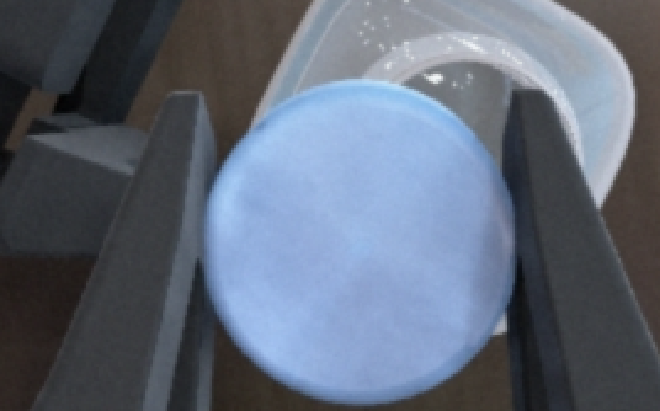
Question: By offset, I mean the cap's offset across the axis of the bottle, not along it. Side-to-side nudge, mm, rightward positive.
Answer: 12.9 mm

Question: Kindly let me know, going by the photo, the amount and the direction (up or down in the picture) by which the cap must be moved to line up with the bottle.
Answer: Up, 4.3 mm
